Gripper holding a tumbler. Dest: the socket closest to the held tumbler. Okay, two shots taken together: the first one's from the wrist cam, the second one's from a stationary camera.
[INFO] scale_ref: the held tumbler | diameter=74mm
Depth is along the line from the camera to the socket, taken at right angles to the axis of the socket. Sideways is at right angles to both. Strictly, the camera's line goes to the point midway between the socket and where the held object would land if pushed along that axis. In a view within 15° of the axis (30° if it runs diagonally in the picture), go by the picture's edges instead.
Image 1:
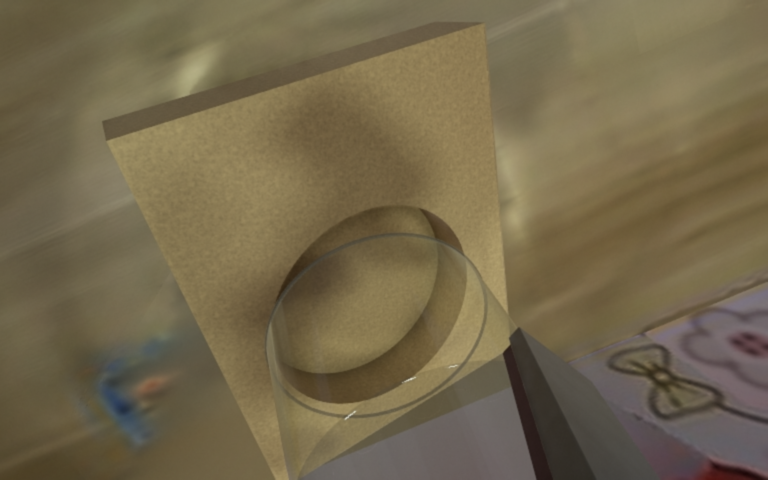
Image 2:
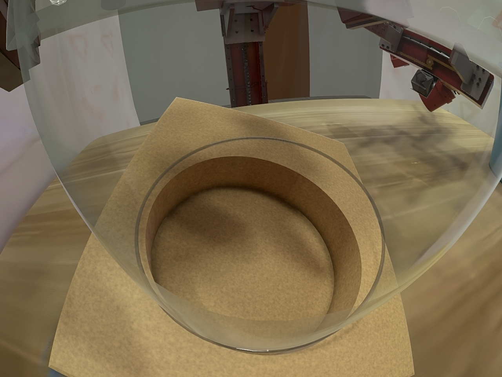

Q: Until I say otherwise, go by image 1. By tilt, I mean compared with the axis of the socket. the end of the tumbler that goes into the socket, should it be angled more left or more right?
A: left
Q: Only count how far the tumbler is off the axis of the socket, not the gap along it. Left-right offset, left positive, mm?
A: 4.7 mm
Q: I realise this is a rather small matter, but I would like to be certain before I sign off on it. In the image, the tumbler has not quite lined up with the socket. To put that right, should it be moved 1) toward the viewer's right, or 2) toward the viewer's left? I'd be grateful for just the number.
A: 1
